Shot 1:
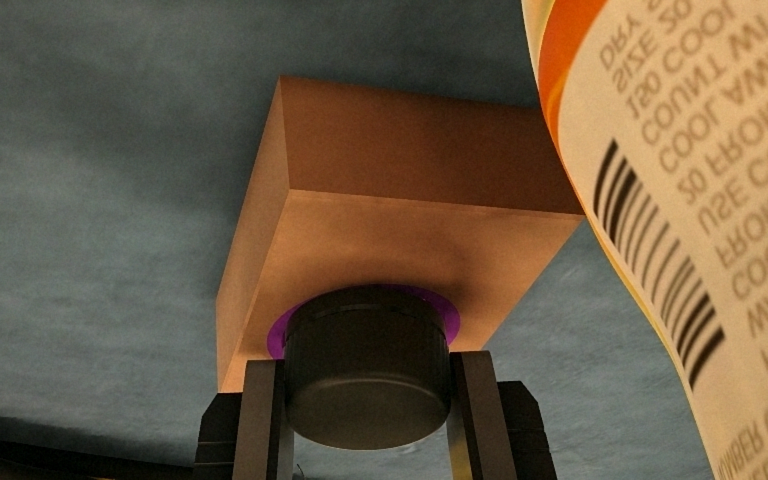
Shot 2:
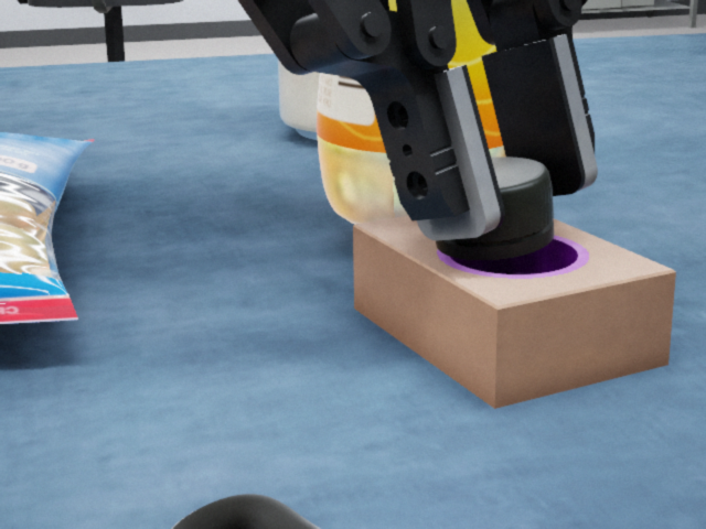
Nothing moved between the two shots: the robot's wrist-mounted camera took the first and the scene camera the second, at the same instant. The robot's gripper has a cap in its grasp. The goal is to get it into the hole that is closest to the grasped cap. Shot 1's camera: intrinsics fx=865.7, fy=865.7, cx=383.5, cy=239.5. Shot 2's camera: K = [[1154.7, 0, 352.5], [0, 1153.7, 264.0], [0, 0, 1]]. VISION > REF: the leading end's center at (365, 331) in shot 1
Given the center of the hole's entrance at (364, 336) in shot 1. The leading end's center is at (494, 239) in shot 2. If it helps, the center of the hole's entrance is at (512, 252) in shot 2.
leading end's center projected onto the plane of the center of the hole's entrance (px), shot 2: (494, 247)
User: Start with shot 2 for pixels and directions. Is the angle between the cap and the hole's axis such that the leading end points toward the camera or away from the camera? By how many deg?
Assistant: away, 3°
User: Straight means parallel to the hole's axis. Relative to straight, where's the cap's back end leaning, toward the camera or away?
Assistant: It's leaning toward the camera.
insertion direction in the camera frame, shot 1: [-0.13, -0.81, 0.57]
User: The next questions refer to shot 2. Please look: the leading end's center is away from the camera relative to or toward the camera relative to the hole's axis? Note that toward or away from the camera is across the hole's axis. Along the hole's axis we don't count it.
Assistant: away
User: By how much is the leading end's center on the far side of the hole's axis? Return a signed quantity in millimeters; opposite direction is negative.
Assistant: 4
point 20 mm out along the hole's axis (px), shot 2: (515, 173)
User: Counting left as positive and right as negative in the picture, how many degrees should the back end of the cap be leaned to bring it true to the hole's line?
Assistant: -6°
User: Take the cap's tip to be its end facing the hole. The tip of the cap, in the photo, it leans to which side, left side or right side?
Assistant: right
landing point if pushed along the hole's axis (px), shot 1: (364, 321)
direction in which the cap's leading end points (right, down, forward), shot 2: [0.13, 0.92, 0.36]
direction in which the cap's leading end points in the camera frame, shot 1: [-0.02, -0.79, 0.62]
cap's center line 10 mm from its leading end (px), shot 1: (366, 380)
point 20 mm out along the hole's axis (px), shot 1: (378, 436)
